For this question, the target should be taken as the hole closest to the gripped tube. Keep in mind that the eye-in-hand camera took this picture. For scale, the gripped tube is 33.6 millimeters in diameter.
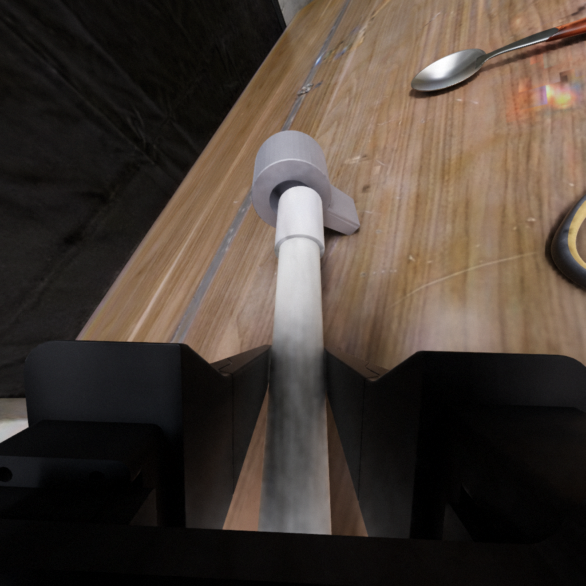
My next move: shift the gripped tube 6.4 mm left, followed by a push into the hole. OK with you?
No. Tilt the gripped tube's tail end 3° right, pivoting on its leading end. Then make that move, and slide it straight in.
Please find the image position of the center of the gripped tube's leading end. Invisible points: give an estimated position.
[300, 206]
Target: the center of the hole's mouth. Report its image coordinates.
[291, 201]
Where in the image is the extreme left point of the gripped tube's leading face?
[278, 207]
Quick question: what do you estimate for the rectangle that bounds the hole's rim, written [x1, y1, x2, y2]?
[269, 180, 313, 219]
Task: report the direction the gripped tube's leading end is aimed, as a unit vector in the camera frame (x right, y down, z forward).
[0.03, -0.89, 0.45]
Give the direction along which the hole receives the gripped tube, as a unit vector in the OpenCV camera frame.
[-0.03, -0.89, 0.46]
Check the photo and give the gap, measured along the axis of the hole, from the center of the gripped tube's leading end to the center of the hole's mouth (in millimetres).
6.1 mm
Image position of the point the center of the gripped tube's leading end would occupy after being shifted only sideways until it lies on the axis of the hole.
[291, 207]
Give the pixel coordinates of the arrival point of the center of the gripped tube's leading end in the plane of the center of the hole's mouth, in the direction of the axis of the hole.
[299, 201]
